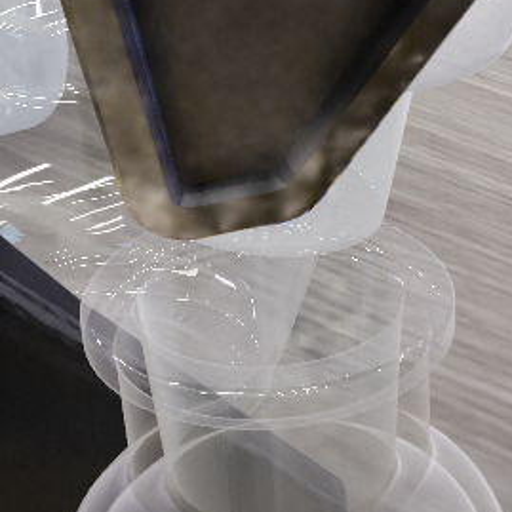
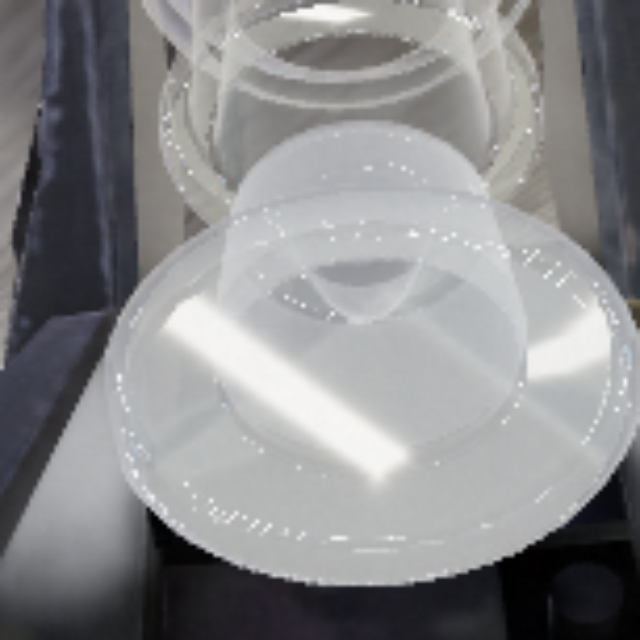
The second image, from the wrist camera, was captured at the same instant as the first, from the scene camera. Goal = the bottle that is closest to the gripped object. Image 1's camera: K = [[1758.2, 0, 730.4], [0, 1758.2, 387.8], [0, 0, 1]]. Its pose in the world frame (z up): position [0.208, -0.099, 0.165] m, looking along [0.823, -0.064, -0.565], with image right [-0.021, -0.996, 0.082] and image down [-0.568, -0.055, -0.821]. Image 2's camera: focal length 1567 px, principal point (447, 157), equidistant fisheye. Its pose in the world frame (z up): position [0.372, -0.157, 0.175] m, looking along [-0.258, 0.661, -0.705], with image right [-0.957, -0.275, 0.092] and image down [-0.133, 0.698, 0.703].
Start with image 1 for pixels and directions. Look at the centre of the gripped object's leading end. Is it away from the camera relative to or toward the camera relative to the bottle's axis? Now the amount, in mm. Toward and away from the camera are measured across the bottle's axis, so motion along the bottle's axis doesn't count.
Toward, 0.2 mm
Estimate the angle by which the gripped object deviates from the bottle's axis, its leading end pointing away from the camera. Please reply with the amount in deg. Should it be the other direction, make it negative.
-1
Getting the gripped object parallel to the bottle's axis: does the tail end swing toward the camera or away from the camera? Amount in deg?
Toward, 1 degree
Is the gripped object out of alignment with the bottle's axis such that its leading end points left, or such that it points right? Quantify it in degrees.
Left, 9 degrees
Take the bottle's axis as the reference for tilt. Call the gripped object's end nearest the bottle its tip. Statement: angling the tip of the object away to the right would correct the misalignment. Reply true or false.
true
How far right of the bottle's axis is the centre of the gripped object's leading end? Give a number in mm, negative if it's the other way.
-0.1
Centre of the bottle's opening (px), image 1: (269, 290)
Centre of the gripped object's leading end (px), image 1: (261, 195)
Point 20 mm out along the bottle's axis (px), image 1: (253, 87)
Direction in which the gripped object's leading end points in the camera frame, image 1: [-0.22, 0.83, 0.51]
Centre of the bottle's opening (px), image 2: (352, 143)
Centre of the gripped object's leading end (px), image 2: (361, 227)
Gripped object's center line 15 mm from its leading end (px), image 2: (370, 354)
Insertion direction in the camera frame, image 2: [-0.09, -0.70, 0.70]
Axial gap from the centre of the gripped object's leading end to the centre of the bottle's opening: 9.8 mm
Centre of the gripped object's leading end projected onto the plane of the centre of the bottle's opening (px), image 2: (354, 143)
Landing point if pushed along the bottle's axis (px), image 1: (268, 291)
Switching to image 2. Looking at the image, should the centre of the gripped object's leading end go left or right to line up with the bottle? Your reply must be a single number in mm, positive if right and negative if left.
-0.2
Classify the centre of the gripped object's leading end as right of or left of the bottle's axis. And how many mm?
Right, 0.2 mm
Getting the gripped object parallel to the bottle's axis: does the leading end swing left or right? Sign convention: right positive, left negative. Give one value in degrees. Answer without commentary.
0
